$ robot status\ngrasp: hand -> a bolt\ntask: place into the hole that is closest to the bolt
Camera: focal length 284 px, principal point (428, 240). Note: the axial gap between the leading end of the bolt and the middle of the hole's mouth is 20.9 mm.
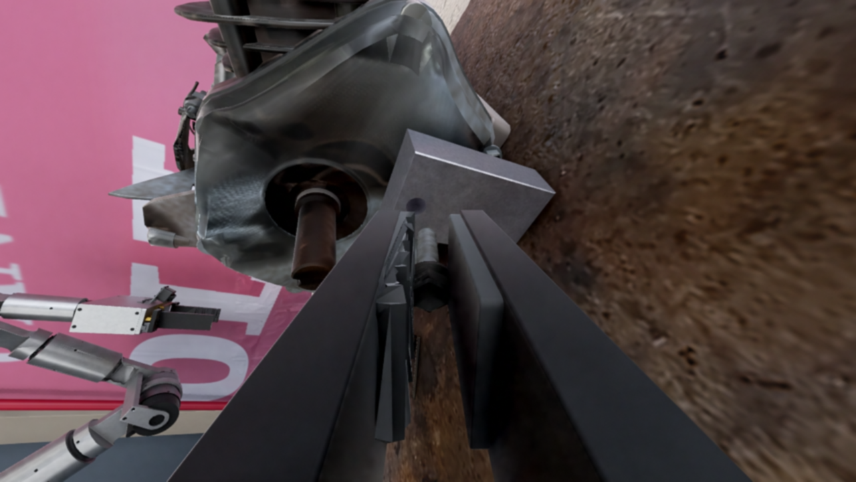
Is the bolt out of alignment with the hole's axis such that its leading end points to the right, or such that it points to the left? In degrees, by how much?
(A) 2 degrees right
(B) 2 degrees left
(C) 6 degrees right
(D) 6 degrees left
C

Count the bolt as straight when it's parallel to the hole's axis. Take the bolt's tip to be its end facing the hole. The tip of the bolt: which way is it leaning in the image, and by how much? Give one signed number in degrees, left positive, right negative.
-6°

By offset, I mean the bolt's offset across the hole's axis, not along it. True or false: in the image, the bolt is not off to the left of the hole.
True

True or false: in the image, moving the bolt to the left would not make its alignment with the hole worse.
True

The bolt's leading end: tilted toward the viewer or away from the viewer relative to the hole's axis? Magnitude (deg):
away, 17 degrees

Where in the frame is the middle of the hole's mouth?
(416, 206)

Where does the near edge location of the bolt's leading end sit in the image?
(424, 228)

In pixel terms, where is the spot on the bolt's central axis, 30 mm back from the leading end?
(428, 282)

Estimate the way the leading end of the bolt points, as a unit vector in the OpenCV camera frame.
[-0.02, -0.48, 0.88]

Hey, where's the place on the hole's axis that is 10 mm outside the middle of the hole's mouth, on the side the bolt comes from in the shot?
(420, 220)

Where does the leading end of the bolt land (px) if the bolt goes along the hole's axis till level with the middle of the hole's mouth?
(418, 205)

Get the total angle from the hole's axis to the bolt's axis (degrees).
18 degrees
